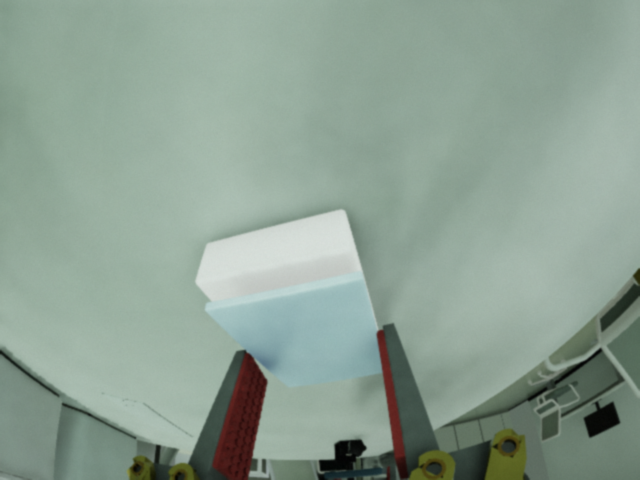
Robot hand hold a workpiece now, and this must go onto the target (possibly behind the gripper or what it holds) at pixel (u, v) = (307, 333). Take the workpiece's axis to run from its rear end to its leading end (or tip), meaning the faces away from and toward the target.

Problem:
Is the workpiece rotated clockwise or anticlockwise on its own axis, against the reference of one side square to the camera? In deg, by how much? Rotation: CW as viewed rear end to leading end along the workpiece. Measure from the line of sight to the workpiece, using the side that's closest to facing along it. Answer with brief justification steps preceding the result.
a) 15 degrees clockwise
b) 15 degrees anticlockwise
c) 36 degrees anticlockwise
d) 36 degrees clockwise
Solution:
Across its leading end, its midline runs from (255, 352) to (377, 331)
Square to the camera, that would run from (250, 345) to (377, 339)
So it's rolled about 15° anticlockwise
Answer: b

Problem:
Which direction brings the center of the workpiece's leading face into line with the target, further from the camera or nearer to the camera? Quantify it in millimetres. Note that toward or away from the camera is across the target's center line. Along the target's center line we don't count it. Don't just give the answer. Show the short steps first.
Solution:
Leading end at (313, 343), target at (307, 333)
Gap along the axis ≈ 14.3 mm
Pushed straight on, it lands at (313, 316)
Its miss has a component of 17.0 px nearer to the camera
Scale that way ≈ 1.04 px/mm
Offset = 17.0 / 1.04 = 16.3 mm
Answer: 16.3 mm further

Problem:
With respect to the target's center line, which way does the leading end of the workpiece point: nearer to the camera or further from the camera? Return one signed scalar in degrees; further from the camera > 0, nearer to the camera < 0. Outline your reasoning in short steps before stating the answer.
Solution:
If it were straight, the workpiece would be seen about 63° from end-on
It's seen about 63° from end-on
Its rear end leans 63 - 63 = 0°
Answer: 0

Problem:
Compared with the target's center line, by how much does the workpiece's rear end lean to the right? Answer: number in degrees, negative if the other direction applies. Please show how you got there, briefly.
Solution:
Leading end at (313, 343)
10 mm back along its center line: (315, 364)
If it were straight, that would be at (314, 364)
The difference has a component of 0.4 px to the right
At about 2.42 px/mm, that's 0.4 / 2.42 = 0.2 mm
Its rear end leans asin(0.2 / 10) = 1° that way, so its leading end points to the left
Answer: 1
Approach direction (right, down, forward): [-0.04, -0.69, 0.73]
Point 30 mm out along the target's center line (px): (308, 389)
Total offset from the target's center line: 16.6 mm
